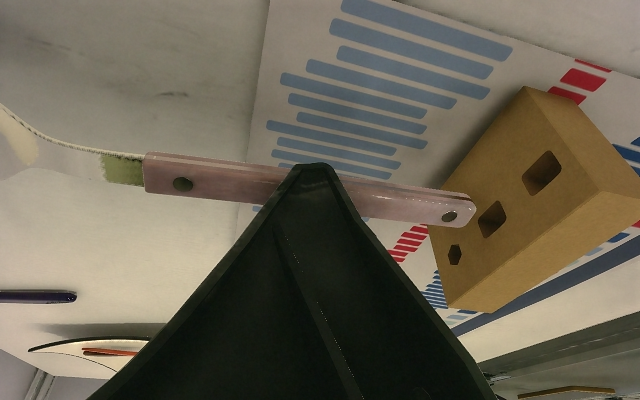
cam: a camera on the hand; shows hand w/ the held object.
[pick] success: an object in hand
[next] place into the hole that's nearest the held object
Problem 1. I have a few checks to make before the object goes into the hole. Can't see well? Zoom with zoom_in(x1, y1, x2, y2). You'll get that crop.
zoom_in(330, 80, 550, 300)
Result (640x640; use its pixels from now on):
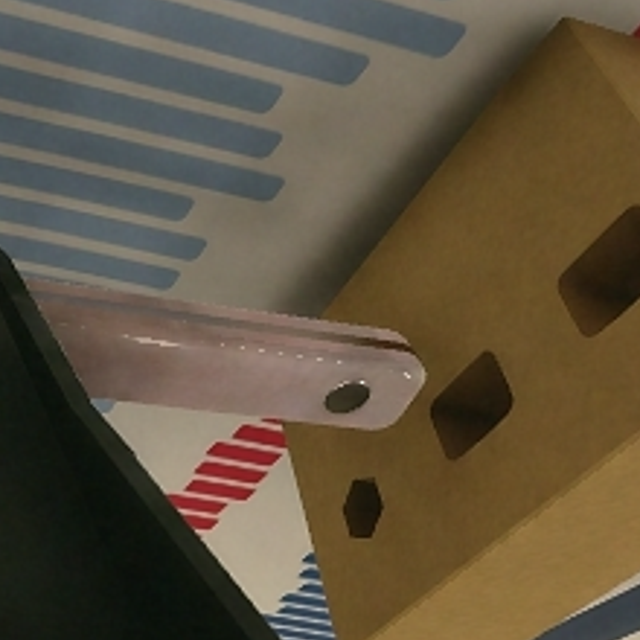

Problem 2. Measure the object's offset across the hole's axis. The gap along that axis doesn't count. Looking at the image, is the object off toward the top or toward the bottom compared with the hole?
It's off toward the top of the image.

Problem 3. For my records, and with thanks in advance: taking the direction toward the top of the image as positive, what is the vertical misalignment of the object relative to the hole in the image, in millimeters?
+1 mm

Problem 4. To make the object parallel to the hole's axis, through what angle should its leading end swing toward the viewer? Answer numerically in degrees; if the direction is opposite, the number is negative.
1.9

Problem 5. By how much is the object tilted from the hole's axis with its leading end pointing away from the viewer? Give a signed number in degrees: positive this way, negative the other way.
1.9

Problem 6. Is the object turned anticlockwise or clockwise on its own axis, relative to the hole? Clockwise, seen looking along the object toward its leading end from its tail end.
Anticlockwise

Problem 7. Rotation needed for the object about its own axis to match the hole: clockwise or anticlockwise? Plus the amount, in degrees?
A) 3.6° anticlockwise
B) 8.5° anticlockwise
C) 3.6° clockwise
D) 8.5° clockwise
D

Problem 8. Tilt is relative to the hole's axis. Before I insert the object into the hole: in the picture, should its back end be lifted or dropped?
Lifted

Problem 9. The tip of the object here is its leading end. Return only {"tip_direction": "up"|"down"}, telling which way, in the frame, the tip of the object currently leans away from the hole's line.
{"tip_direction": "up"}

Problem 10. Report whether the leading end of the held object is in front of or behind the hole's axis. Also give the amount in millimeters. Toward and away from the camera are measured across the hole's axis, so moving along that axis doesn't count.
1 mm in front

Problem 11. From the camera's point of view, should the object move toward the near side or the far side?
Toward the far side.
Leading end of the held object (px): (409, 384)
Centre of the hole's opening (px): (469, 406)
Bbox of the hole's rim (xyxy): [426, 343, 518, 468]
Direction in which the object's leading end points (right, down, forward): [0.97, 0.12, 0.23]
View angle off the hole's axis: 51.9°
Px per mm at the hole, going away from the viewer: 5.1
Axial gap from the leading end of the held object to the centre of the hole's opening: 10 mm
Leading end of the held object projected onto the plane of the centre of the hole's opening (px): (478, 397)
